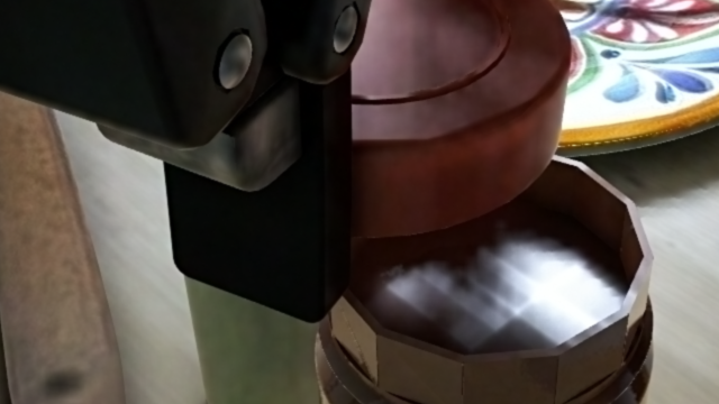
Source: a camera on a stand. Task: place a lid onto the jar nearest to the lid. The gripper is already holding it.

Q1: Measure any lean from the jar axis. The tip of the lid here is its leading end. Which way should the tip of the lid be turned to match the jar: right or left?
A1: Right
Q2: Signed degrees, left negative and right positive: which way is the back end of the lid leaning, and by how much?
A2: +2°
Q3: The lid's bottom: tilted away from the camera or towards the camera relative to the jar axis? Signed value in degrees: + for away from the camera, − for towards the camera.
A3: 1
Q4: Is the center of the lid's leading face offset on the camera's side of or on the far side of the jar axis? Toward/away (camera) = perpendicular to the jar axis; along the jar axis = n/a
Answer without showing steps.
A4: Far side
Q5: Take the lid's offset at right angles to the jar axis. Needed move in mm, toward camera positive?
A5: 8.3 mm
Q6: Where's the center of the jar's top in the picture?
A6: [489, 239]
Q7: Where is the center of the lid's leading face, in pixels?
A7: [373, 110]
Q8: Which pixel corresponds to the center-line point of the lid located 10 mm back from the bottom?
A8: [373, 52]
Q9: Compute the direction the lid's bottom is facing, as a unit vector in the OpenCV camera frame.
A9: [-0.10, 0.82, 0.56]
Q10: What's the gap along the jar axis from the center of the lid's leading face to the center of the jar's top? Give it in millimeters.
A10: 18.1 mm
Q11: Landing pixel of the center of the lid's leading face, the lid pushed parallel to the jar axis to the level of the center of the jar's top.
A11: [377, 205]
